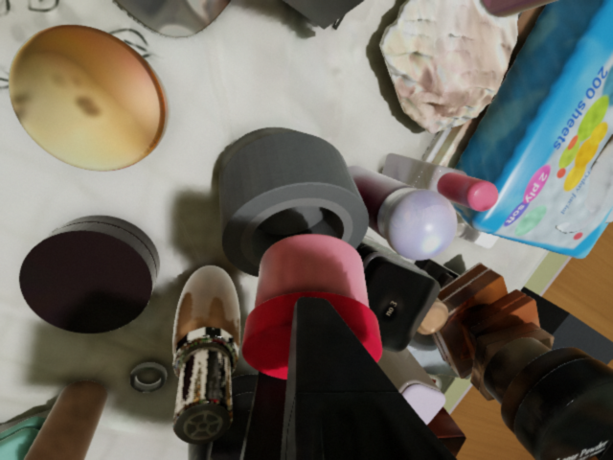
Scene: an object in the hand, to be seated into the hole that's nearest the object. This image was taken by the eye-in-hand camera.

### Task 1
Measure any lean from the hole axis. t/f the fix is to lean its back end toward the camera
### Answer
false
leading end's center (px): (311, 267)
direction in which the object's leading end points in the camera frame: [0.01, -0.72, 0.70]
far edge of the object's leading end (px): (317, 295)
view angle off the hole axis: 52 degrees
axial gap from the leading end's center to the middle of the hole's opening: 0.0271 m
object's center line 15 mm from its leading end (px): (311, 293)
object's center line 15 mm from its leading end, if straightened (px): (318, 294)
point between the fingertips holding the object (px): (289, 339)

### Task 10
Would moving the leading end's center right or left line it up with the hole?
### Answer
left

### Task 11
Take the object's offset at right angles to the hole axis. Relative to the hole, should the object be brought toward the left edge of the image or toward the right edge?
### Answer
It should be brought toward the left edge.
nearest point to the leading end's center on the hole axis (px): (308, 280)
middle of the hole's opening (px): (298, 239)
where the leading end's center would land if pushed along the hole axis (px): (300, 225)

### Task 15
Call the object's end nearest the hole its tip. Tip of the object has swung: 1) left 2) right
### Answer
2

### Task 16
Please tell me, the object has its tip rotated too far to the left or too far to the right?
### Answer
Too far to the right.

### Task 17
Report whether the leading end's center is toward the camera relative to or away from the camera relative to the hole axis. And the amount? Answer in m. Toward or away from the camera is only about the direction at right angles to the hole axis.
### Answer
toward, 0.0112 m

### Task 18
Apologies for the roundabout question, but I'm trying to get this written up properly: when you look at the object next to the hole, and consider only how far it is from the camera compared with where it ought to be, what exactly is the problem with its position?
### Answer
It's too close to the camera
